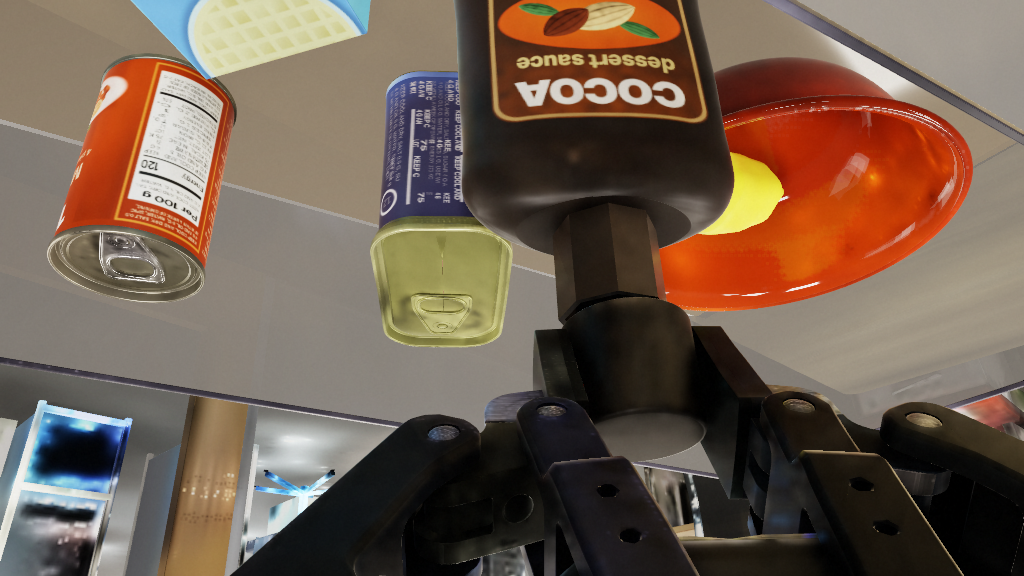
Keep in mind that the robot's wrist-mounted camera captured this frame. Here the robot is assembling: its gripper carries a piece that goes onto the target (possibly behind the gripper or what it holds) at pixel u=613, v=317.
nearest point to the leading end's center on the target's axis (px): (614, 327)

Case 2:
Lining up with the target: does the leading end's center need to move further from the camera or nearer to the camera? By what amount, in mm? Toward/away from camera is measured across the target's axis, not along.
2.4 mm nearer

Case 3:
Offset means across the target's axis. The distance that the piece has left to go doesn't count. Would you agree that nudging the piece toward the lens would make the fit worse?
No

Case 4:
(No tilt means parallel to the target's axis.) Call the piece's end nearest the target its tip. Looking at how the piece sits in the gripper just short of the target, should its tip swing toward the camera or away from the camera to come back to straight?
Its tip should swing 4° toward the camera.

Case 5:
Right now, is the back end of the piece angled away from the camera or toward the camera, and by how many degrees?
Toward the camera, 4 degrees
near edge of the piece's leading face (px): (620, 296)

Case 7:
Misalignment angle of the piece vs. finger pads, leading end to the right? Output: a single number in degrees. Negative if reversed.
0
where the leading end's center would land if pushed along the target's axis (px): (622, 321)
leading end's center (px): (624, 331)
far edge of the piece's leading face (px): (627, 361)
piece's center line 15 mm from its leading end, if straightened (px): (631, 392)
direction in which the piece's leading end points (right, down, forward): [-0.03, -0.84, 0.55]
